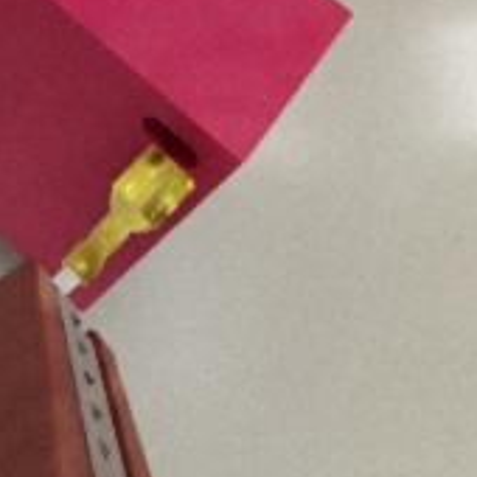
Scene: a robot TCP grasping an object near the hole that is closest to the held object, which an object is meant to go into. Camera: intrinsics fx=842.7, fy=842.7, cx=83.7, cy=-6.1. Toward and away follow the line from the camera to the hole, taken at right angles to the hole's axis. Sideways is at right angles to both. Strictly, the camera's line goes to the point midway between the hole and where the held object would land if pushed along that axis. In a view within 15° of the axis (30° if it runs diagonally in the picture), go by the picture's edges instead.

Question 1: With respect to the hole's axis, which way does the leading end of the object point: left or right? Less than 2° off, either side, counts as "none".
none
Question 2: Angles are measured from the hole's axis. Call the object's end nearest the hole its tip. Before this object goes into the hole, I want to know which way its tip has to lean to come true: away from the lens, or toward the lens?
Away from the lens
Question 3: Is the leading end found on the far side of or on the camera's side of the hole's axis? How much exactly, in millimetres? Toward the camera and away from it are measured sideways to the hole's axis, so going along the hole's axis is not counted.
0.1 mm to the far side
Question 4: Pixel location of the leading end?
[174, 162]
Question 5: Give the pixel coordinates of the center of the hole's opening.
[169, 142]
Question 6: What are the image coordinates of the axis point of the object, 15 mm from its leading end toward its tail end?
[96, 255]
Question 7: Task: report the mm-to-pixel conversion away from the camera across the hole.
4.8
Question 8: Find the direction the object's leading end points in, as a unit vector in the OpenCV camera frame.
[0.64, -0.60, 0.48]
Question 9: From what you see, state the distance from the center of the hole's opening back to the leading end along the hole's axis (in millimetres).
1.7
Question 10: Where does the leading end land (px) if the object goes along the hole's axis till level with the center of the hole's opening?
[182, 153]
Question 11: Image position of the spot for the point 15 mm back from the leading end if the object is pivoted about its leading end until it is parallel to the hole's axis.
[104, 249]
